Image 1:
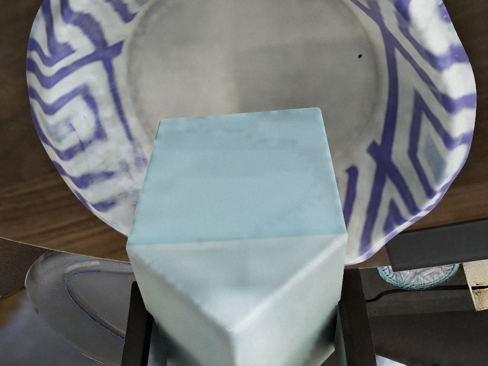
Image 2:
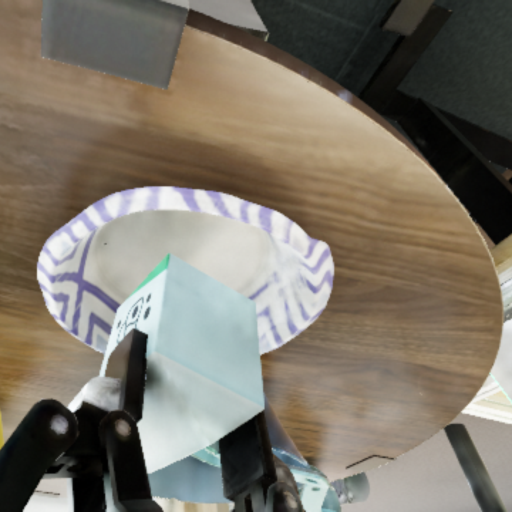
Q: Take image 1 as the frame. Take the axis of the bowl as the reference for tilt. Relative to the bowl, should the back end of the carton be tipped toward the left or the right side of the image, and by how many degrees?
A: Toward the left side, 6 degrees
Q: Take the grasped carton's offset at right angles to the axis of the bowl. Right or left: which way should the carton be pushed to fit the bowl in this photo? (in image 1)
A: It should be pushed to the left.
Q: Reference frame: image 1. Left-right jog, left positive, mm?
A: 3.9 mm
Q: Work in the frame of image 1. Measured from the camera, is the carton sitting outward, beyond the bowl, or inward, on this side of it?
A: Outward
